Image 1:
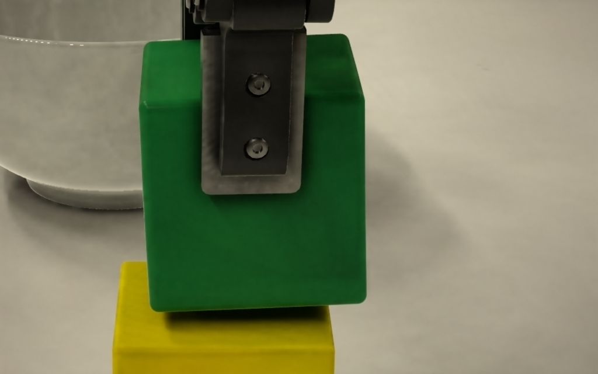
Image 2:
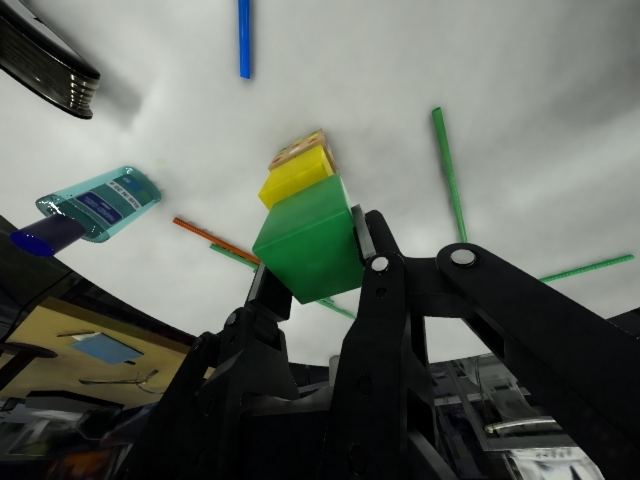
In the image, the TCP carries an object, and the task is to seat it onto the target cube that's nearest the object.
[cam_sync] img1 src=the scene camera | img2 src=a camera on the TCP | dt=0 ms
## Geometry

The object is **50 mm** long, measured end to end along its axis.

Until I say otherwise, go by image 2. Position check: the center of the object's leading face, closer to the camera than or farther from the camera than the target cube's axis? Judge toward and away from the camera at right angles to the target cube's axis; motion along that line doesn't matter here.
farther
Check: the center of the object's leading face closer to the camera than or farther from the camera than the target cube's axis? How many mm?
3.0 mm farther
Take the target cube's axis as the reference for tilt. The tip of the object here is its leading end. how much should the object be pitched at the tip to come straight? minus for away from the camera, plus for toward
+3°
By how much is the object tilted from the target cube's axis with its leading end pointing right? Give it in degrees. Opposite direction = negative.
1
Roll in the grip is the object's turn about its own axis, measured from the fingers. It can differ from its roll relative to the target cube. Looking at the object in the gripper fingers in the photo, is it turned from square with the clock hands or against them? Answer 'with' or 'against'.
with
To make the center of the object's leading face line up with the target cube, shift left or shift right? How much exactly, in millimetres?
10.5 mm left
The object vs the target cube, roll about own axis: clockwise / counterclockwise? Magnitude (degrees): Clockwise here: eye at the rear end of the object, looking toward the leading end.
0 degrees
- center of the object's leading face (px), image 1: [255, 269]
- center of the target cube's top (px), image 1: [222, 301]
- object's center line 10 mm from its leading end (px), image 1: [254, 230]
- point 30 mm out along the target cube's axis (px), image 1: [224, 181]
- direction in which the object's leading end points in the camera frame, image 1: [0.03, 0.94, 0.35]
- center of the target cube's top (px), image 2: [305, 209]
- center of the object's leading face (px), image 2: [320, 217]
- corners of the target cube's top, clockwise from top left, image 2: [256, 195], [321, 162], [349, 223], [293, 245]
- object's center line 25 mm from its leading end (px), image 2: [319, 238]
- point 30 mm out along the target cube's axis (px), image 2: [303, 235]
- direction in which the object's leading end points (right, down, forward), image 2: [0.00, -0.59, 0.81]
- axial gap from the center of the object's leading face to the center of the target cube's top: 4.8 mm
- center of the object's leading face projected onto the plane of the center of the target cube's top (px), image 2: [319, 214]
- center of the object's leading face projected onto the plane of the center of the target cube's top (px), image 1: [255, 288]
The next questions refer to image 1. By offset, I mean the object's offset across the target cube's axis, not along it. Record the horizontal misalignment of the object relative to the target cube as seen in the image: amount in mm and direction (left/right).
7.6 mm right
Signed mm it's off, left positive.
-7.6 mm
